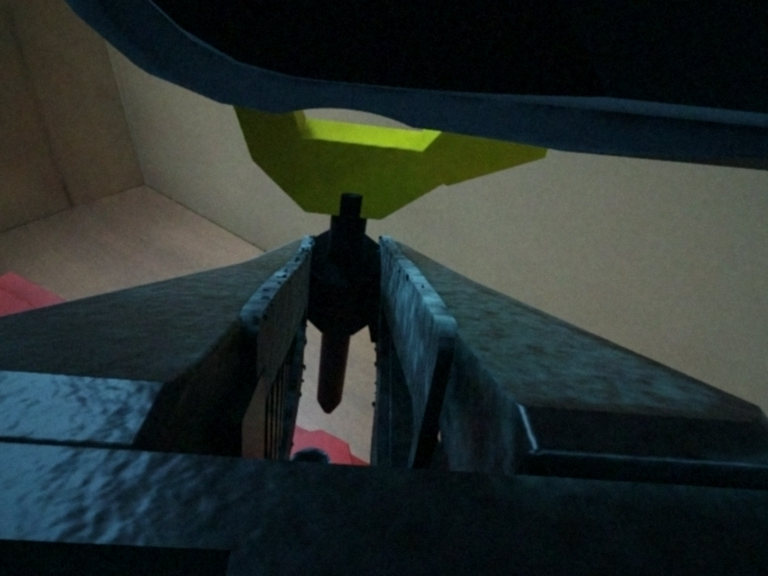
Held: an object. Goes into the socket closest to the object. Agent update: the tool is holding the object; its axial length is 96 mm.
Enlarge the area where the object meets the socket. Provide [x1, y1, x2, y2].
[190, 300, 440, 550]
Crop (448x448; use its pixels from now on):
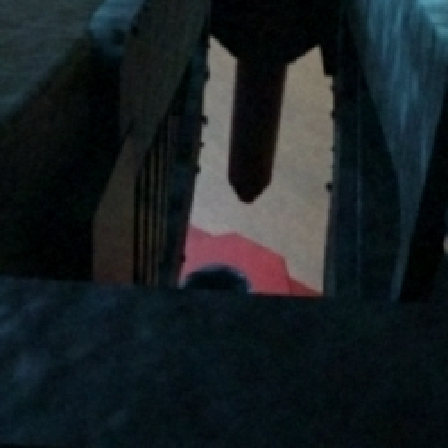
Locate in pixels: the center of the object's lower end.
(247, 197)
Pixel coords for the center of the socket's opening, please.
(214, 295)
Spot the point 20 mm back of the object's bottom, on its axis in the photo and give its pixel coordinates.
(256, 115)
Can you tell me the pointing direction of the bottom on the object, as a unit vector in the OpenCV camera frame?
[-0.13, 0.66, 0.74]
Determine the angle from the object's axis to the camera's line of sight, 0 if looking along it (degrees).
29
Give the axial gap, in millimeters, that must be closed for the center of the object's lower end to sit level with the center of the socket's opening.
16.7 mm
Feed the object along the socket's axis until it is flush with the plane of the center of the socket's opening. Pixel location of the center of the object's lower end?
(253, 274)
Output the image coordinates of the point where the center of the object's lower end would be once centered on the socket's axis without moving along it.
(205, 217)
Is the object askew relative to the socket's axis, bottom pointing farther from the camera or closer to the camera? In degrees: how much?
13° farther
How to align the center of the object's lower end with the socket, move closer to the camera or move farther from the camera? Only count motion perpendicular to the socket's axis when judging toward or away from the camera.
Closer
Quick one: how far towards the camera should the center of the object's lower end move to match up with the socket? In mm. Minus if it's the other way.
+2.7
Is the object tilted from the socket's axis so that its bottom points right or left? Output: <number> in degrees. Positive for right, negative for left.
-5
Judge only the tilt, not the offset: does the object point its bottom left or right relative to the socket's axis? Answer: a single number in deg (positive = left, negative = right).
+5
